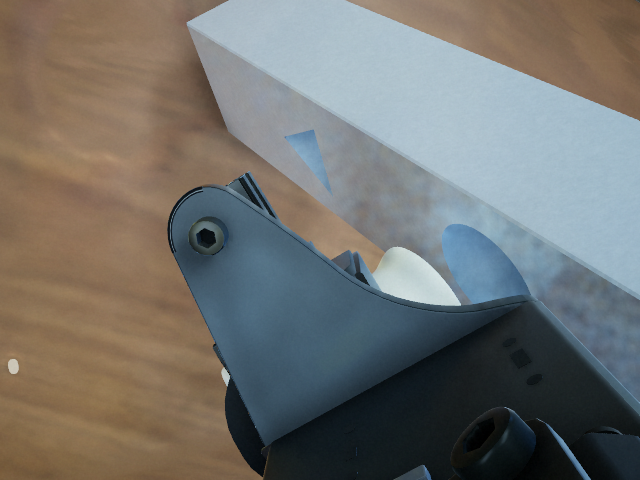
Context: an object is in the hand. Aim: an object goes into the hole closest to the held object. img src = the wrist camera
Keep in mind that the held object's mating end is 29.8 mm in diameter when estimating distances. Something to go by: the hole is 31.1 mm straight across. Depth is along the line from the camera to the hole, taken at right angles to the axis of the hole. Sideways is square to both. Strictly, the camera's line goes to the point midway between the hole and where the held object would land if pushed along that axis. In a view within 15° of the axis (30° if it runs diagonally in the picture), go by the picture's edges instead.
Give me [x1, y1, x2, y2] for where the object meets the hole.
[320, 180, 570, 430]
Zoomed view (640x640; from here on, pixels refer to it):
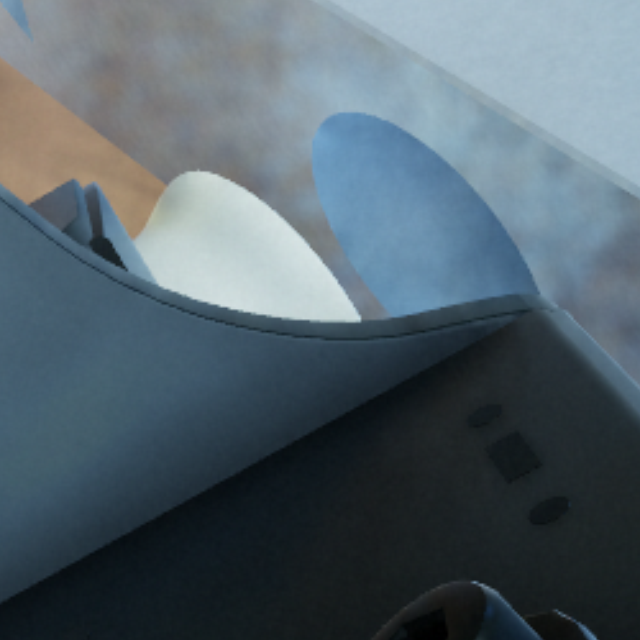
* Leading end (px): (274, 303)
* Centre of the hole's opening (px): (424, 252)
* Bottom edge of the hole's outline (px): (529, 386)
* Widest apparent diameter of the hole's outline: 337 px
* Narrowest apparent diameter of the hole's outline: 144 px
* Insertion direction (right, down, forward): [0.80, -0.53, 0.29]
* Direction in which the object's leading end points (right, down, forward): [0.79, -0.54, 0.30]
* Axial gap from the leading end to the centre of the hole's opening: 14.3 mm
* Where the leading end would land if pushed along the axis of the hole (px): (386, 221)
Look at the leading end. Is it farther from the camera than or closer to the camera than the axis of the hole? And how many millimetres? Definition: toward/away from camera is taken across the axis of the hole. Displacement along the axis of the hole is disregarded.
Farther, 2.3 mm
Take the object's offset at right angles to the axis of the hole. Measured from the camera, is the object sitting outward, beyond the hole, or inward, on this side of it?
Outward
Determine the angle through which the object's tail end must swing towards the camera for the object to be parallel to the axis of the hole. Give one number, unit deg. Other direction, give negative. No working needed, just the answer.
-1
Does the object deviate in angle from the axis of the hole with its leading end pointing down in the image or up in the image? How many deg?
Up, 1 deg
